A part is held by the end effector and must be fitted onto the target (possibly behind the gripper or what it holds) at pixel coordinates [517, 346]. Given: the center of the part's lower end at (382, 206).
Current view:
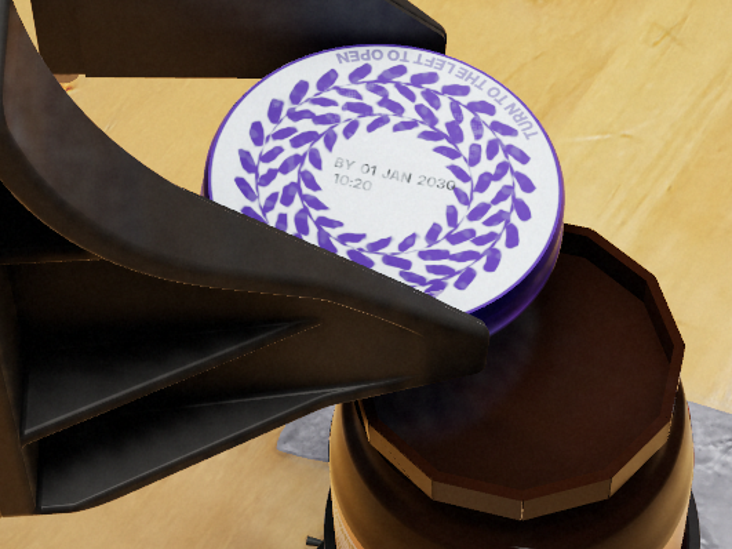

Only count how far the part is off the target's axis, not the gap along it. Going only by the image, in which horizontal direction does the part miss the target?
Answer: Leftward
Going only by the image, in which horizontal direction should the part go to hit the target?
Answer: Rightward
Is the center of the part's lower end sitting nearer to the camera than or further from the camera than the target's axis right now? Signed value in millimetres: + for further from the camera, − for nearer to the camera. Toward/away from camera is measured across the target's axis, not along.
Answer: 23
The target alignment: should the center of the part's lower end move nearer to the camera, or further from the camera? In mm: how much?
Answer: 23 mm nearer
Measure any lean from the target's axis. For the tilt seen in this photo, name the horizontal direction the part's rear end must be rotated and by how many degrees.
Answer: Left, 6°
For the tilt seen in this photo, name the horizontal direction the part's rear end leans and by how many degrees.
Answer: Right, 6°
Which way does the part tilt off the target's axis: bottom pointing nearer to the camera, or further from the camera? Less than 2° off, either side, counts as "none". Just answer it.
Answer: none
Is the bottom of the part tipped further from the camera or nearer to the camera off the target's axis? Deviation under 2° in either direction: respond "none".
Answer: none
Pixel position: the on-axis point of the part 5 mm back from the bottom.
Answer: (384, 190)
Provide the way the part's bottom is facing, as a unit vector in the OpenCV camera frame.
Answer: [-0.10, 0.66, 0.74]
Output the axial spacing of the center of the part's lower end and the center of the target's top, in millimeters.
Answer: 12
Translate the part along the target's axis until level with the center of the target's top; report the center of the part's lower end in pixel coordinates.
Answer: (385, 244)
